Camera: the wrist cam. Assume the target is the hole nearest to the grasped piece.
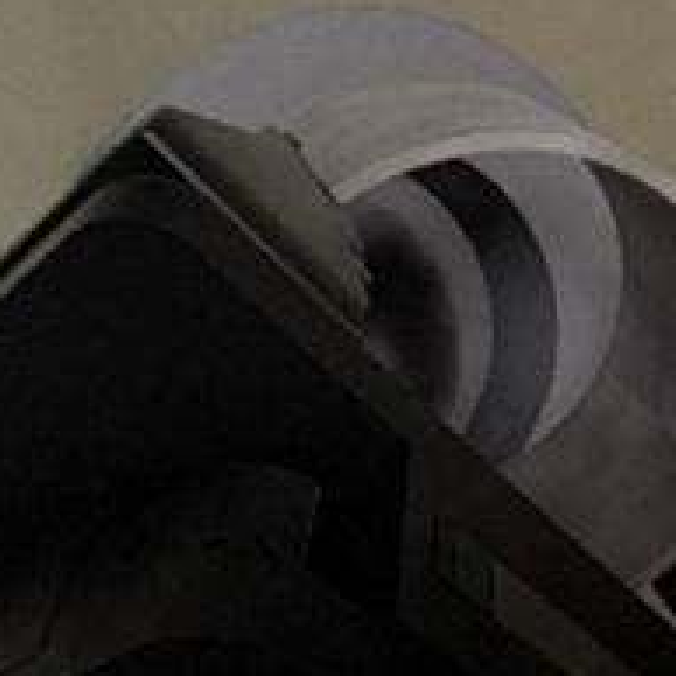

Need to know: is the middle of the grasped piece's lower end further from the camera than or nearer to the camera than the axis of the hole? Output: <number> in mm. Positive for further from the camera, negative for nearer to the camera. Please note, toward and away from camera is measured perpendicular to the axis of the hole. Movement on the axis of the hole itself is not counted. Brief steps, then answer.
Leading end at (420, 303), hole at (399, 330)
Gap along the axis ≈ 32.6 mm
Pushed straight in, it lands at (345, 307)
Its miss has a component of 53.9 px nearer to the camera
Scale that way ≈ 4.4 px/mm
Offset = 53.9 / 4.4 = 12.2 mm
Final answer: -12.2

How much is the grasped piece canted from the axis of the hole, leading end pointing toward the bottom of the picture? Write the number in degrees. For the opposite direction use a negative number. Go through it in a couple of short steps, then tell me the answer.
Leading end at (420, 303)
30 mm back along its center line: (463, 373)
If it were straight, that would be at (514, 298)
The difference has a component of 74.1 px toward the bottom of the picture
At about 6.69 px/mm, that's 74.1 / 6.69 = 11.1 mm
Its rear end leans asin(11.1 / 30) = 22° that way, so its leading end points toward the top of the picture
Final answer: -22

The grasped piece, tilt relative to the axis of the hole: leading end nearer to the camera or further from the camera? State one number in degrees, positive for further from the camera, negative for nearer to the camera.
+15
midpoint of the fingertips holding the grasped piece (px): (448, 346)
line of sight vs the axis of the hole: 27°
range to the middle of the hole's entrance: 21.6 cm
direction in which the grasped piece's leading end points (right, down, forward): [-0.22, -0.26, 0.94]
